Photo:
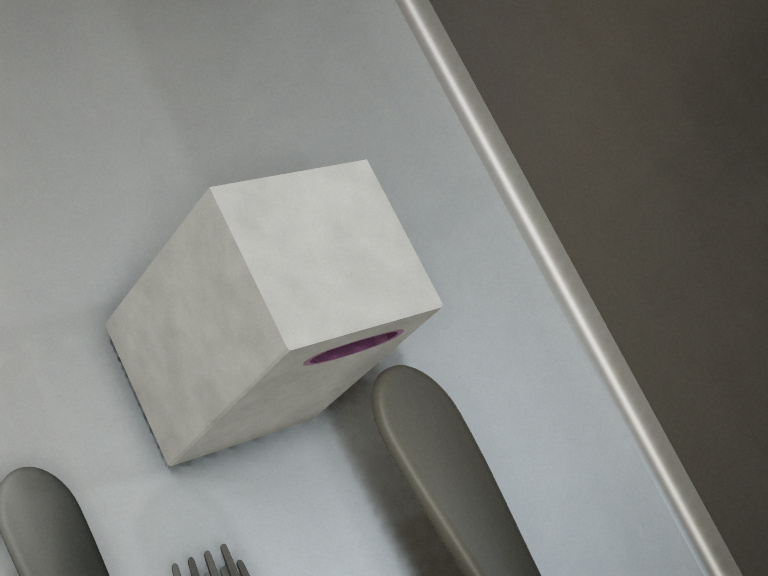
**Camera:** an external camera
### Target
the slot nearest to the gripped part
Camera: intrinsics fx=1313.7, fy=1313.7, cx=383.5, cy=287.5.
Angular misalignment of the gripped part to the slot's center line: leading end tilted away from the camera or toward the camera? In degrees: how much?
toward, 1°
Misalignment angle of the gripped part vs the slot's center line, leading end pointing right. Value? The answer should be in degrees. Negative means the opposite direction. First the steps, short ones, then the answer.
Leading end at (389,367)
30 mm back along its center line: (462,505)
If it were straight, that would be at (459,506)
The difference has a component of 2.7 px right
At about 5.29 px/mm, that's 2.7 / 5.29 = 0.5 mm
Its rear end leans asin(0.5 / 30) = 1° that way, so its leading end points left
Answer: -1
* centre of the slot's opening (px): (353,347)
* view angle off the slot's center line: 77°
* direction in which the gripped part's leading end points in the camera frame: [-0.46, -0.86, 0.24]
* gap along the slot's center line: 6.6 mm
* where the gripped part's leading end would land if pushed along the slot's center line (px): (374,337)
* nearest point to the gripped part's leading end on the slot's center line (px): (368,377)
